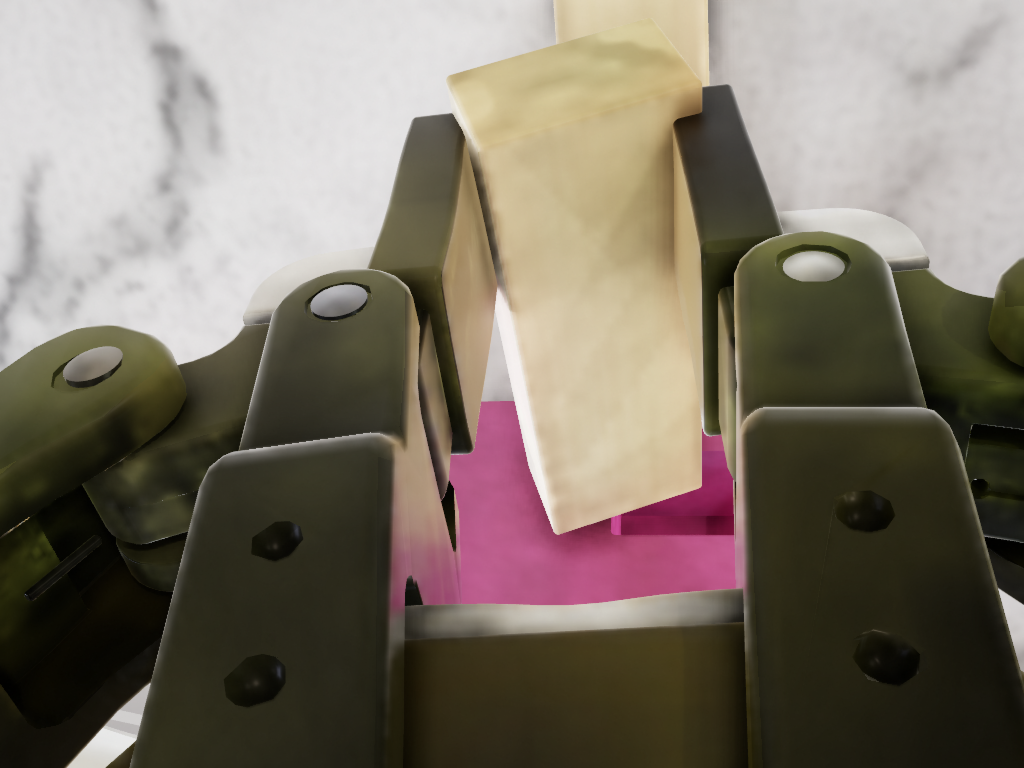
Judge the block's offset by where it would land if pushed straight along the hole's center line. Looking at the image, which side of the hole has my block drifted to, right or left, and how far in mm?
Left, 12.5 mm

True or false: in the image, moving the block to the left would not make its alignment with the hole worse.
False

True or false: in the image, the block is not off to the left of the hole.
False

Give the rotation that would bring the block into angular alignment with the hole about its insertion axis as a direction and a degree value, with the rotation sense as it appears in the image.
clockwise 22 deg

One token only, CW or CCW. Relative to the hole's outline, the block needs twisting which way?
CW

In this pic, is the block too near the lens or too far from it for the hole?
Too near

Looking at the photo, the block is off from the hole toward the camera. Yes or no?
Yes

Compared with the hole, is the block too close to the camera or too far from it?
Too close

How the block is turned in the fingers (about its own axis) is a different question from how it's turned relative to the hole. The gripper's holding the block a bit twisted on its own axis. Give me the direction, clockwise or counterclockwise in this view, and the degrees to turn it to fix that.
Clockwise, 17°

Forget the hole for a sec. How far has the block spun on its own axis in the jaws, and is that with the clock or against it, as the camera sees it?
17 degrees against the clock
